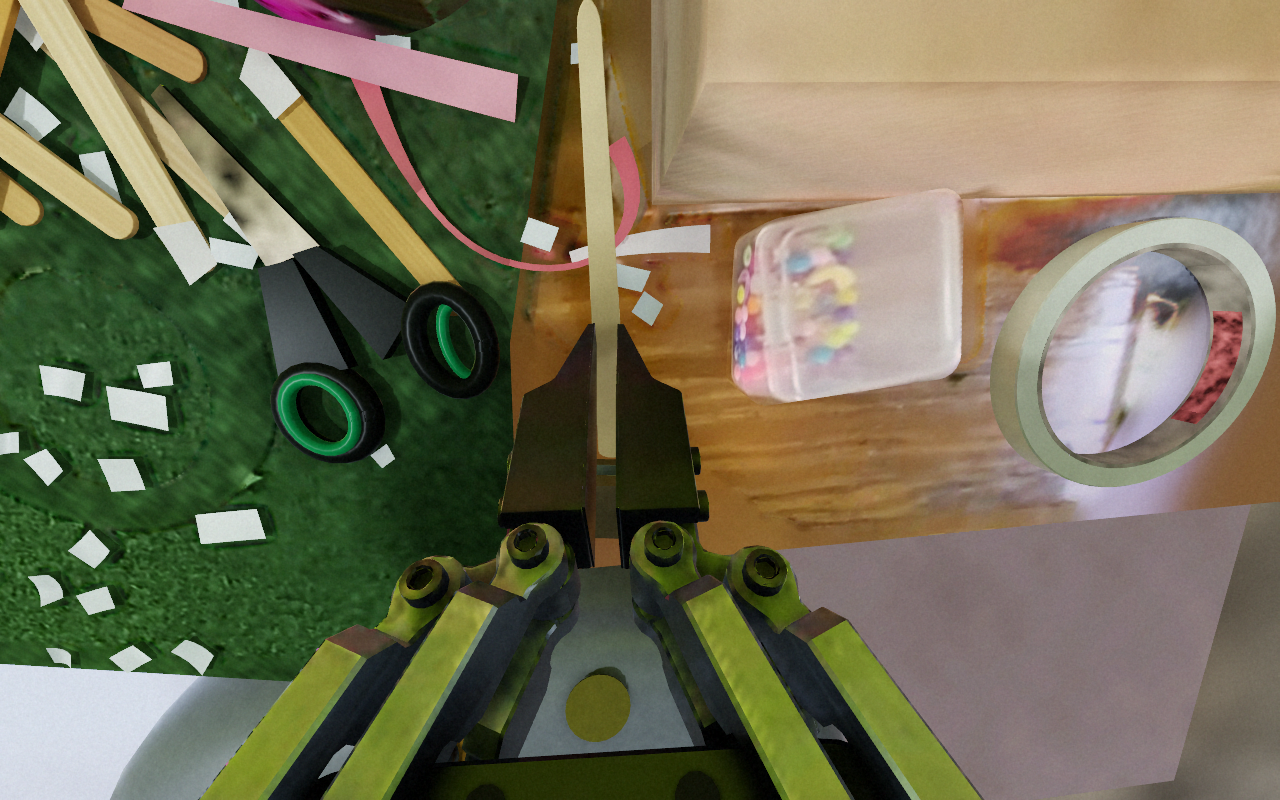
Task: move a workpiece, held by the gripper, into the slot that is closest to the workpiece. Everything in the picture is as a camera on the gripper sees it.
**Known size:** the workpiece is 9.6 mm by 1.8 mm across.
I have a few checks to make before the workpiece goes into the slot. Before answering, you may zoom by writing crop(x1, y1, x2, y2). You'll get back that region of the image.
crop(540, 370, 670, 500)
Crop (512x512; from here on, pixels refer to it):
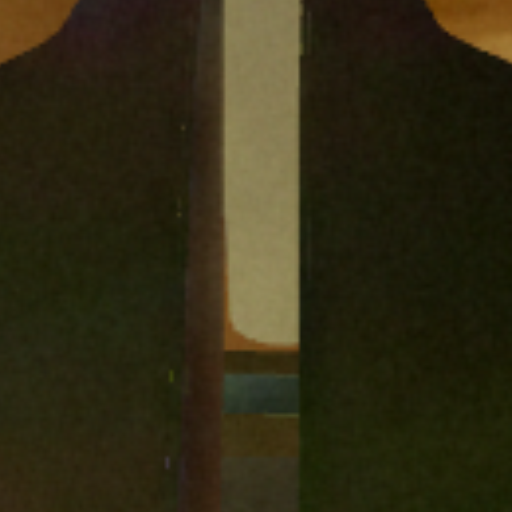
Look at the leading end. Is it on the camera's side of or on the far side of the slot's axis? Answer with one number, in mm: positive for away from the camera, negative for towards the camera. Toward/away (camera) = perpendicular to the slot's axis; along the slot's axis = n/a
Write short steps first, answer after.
Leading end at [289, 338], slot at [238, 393]
Gap along the axis ≈ 3.1 mm
Pushed straight in, it lands at [291, 362]
Its miss has a component of 26.8 px away from the camera
Scale that way ≈ 9.61 px/mm
Offset = 26.8 / 9.61 = 2.8 mm
So: 2.8
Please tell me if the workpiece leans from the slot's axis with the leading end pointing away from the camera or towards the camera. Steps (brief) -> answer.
Leading end at [289, 338]
30 mm back along its center line: [273, 46]
If it were straight, that would be at [274, 71]
The difference has a component of 26.7 px away from the camera
At about 9.4 px/mm, that's 26.7 / 9.4 = 2.8 mm
Its tail end leans asin(2.8 / 30) = 5° that way, so its leading end points towards the camera
So: Towards
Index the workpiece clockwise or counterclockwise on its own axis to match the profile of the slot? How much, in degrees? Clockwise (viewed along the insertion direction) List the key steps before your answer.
Across its leading end, its midline runs from [245, 342] to [334, 334]
Matched to the slot, that would run from [245, 337] to [334, 339]
So it's rolled about 9° counterclockwise
So: Clockwise, 9°
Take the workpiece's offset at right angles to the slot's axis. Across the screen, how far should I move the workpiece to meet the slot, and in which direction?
4.5 mm to the left
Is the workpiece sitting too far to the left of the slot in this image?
No
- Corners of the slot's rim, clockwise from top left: [171, 373], [310, 376], [307, 413], [166, 410]
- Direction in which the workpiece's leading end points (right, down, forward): [0.00, 0.78, 0.63]
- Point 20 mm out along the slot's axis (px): [223, 230]
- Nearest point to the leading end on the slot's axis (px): [236, 370]
